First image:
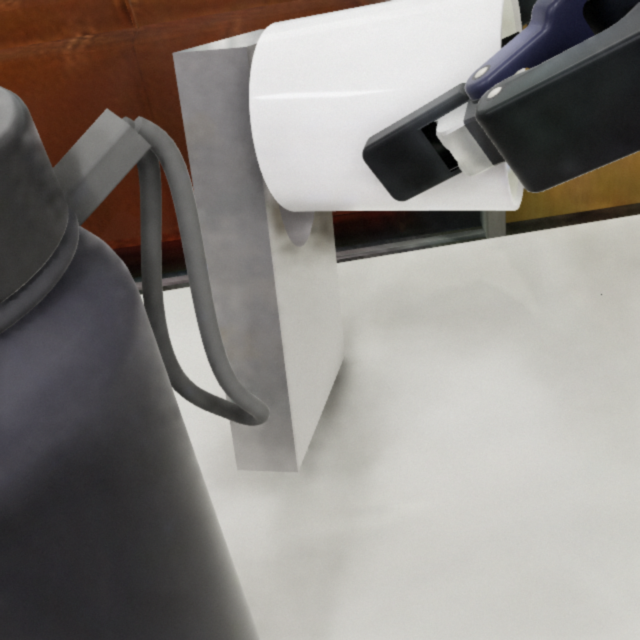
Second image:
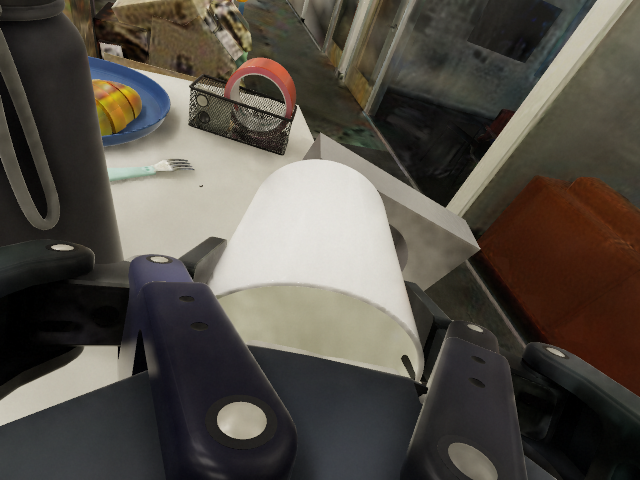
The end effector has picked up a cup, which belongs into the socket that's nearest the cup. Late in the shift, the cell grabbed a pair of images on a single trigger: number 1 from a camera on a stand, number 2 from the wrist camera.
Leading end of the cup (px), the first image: (286, 119)
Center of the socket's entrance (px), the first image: (297, 159)
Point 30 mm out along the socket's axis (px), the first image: (370, 156)
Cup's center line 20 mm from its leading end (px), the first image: (340, 114)
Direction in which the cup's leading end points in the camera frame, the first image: [-0.94, 0.00, 0.34]
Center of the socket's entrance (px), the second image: (347, 261)
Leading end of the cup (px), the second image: (318, 220)
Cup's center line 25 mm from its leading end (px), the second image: (314, 252)
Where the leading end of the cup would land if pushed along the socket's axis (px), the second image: (318, 213)
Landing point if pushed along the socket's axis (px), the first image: (269, 120)
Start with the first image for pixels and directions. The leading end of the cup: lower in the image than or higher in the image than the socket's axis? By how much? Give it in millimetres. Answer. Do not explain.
Higher, 15.1 mm
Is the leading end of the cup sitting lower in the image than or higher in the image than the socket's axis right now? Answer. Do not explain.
Higher
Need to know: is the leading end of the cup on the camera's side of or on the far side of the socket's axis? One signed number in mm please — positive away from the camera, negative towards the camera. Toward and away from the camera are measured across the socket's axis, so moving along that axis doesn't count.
-36.6
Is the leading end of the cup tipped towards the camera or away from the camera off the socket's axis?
Away
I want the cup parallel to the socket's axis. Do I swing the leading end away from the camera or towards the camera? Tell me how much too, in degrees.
Towards, 7°
